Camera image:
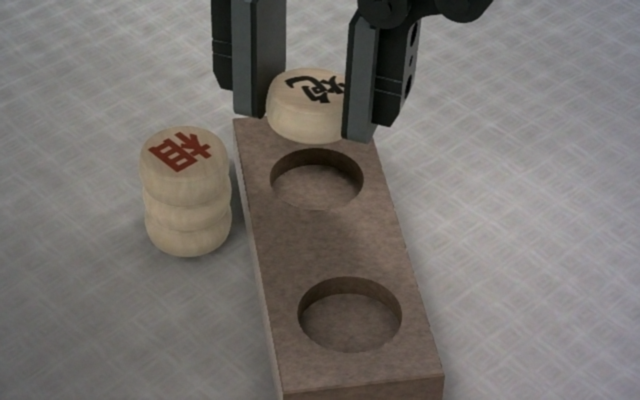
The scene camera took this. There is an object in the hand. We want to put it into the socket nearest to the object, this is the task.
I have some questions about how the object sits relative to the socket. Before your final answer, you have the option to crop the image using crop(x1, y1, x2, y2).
crop(170, 60, 420, 310)
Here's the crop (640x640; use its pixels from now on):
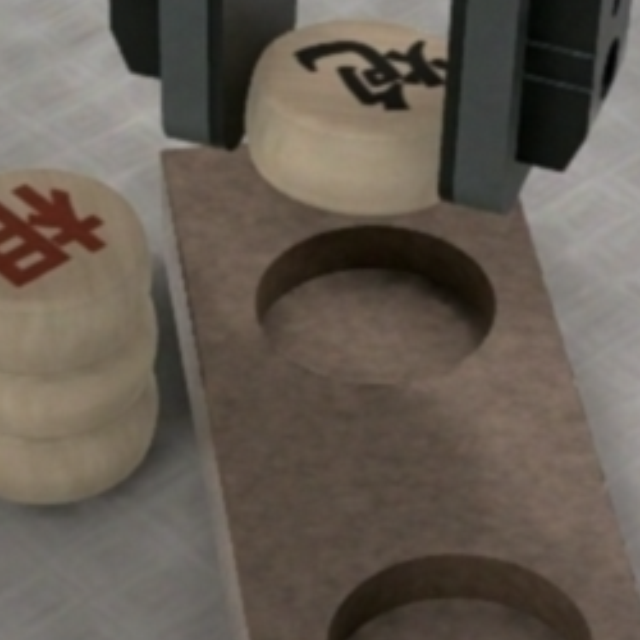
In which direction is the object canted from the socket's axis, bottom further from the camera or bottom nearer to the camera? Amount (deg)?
nearer, 7°
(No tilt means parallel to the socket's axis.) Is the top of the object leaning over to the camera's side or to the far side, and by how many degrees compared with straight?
To the far side, 7 degrees.
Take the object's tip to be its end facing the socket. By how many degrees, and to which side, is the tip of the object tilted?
3° to the left
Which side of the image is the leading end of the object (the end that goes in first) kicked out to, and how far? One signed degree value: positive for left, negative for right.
3°
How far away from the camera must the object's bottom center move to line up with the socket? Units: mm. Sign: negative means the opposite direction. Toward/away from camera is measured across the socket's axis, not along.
10
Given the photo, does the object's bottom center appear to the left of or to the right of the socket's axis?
left
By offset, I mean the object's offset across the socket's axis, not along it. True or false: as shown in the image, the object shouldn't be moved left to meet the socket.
True
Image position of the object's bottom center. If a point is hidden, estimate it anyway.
(361, 161)
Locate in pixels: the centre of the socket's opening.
(375, 302)
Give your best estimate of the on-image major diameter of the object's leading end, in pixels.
227 px
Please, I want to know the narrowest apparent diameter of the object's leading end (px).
118 px
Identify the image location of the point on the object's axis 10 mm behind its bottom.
(368, 77)
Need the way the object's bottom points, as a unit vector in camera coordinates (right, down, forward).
[-0.07, 0.82, 0.56]
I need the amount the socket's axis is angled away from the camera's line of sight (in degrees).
49°
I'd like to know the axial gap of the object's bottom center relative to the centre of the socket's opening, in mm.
28 mm
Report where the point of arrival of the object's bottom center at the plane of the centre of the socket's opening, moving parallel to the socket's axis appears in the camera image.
(357, 363)
